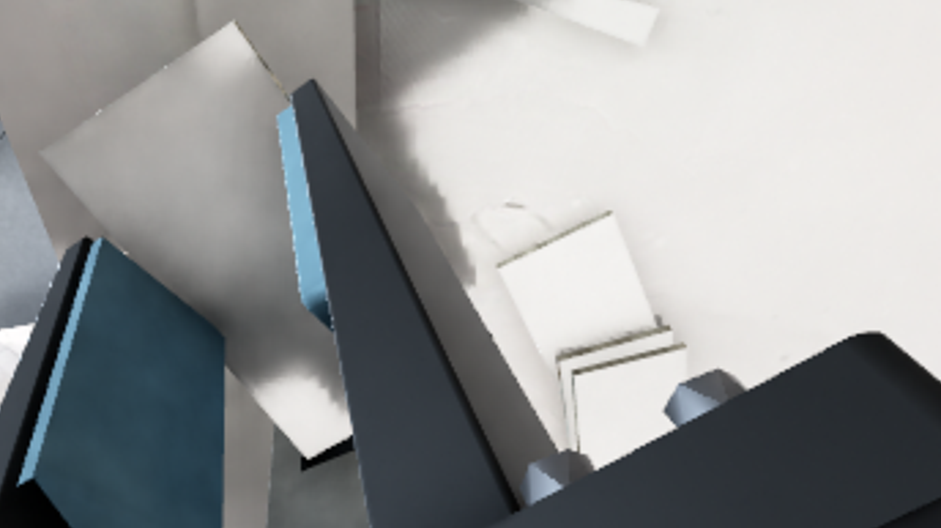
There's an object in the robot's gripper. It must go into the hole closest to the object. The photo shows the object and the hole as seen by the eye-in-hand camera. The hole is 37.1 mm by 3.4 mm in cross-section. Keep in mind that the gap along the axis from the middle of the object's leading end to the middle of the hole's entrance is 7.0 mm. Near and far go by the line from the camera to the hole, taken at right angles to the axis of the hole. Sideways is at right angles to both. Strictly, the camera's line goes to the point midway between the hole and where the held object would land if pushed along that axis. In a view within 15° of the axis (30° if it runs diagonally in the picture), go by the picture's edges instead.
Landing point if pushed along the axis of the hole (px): (403, 435)
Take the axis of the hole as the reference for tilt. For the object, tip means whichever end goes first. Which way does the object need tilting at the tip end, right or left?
Left
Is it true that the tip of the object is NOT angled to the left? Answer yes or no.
yes
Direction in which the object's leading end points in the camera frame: [0.54, 0.79, 0.30]
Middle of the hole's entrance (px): (387, 429)
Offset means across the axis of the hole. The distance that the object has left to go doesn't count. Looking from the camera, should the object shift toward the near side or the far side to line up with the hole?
Far side
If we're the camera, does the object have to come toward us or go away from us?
away from us
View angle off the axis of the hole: 47.2°
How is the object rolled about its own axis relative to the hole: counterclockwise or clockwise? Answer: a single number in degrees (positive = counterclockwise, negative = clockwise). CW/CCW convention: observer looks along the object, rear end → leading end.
-0.1
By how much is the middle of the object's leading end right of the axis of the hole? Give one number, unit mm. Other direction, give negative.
2.1
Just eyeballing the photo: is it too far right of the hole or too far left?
It's too far right.
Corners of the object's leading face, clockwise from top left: (308, 450), (472, 358), (475, 366), (307, 459)
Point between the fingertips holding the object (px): (250, 233)
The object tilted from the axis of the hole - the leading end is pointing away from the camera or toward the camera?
Toward
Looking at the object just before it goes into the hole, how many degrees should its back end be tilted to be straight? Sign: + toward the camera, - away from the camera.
+4.9°
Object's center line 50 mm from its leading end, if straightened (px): (263, 185)
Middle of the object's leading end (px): (389, 409)
